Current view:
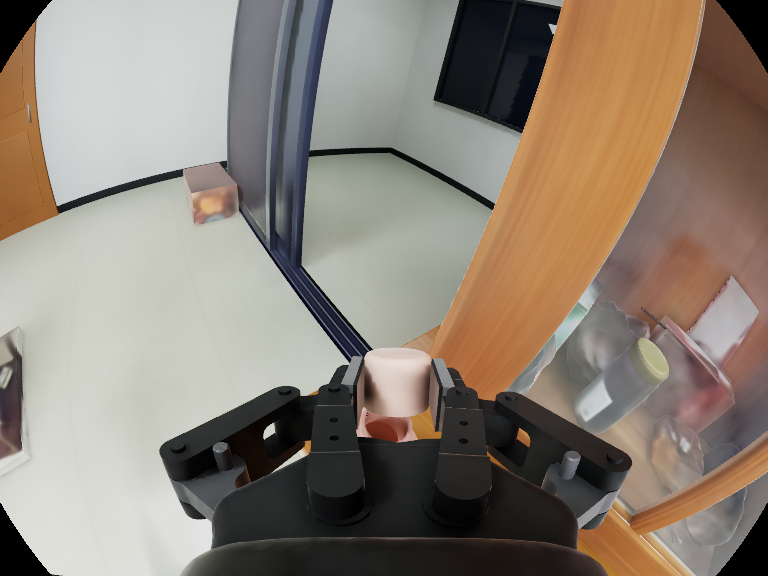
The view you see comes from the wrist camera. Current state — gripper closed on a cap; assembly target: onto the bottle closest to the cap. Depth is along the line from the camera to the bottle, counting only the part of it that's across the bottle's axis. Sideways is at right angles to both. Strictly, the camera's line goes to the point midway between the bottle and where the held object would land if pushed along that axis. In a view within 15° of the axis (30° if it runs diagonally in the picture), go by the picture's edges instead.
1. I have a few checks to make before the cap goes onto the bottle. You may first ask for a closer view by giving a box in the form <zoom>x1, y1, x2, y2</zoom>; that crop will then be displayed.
<zoom>320, 320, 490, 490</zoom>
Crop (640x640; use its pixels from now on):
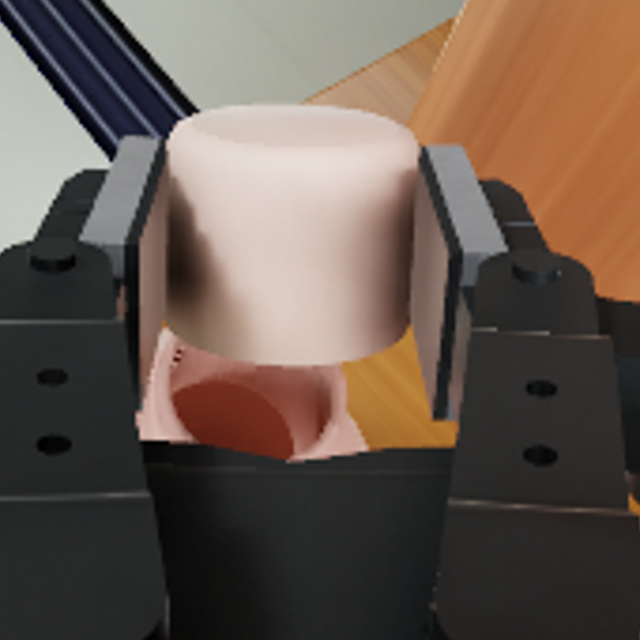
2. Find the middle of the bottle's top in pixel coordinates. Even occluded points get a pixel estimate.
(253, 387)
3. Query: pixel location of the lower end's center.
(286, 317)
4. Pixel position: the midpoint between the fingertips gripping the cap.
(291, 225)
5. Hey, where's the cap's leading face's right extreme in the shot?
(409, 327)
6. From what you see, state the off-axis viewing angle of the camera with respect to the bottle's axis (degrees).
27°
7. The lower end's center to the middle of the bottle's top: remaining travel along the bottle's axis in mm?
21.2 mm
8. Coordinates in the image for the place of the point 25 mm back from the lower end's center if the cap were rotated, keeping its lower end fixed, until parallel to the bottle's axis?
(333, 223)
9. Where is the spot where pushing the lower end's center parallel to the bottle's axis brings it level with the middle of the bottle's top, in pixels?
(254, 378)
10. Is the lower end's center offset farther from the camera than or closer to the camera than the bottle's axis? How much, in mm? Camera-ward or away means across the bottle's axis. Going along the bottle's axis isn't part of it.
Farther, 1.5 mm
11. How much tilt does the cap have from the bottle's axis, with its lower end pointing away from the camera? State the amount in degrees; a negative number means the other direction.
-36
